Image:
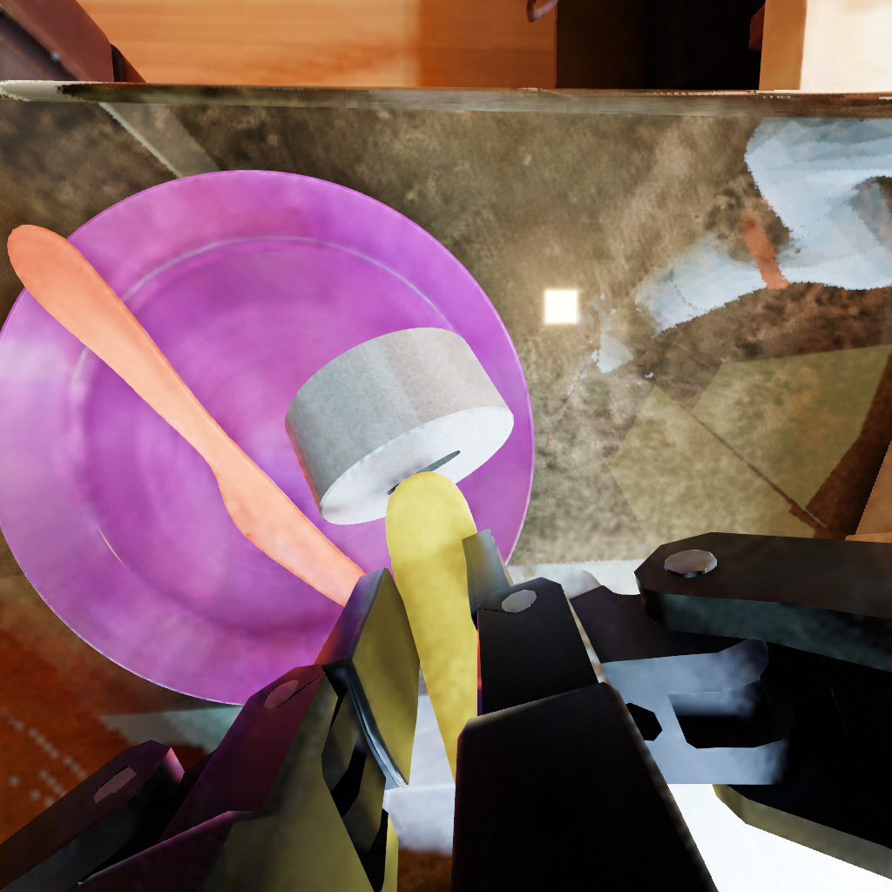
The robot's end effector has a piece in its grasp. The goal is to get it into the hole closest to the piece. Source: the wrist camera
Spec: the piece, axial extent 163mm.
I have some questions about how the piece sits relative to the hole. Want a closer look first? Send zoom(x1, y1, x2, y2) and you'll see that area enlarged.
zoom(270, 380, 670, 780)
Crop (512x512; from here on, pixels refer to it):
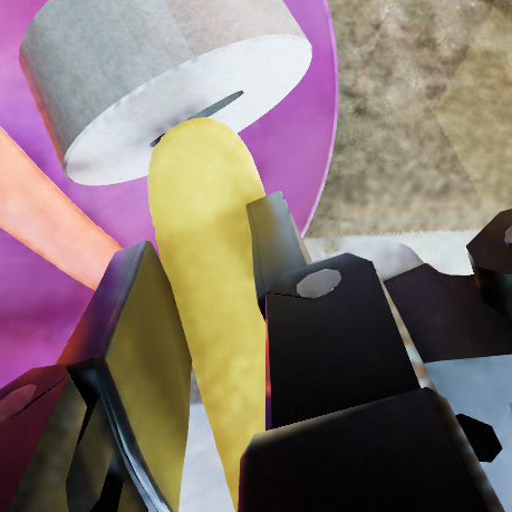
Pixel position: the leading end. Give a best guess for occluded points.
(185, 121)
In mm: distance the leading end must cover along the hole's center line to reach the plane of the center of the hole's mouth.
1.3 mm
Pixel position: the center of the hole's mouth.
(195, 119)
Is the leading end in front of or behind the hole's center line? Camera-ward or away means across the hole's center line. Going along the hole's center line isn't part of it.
In front
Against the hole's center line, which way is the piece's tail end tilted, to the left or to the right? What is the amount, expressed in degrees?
11° left
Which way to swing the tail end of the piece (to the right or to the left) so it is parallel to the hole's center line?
Right
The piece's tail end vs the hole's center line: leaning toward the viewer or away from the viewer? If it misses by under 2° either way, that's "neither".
neither
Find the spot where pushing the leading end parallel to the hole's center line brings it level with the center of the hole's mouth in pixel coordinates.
(182, 116)
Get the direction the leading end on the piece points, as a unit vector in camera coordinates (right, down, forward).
[-0.29, -0.89, 0.36]
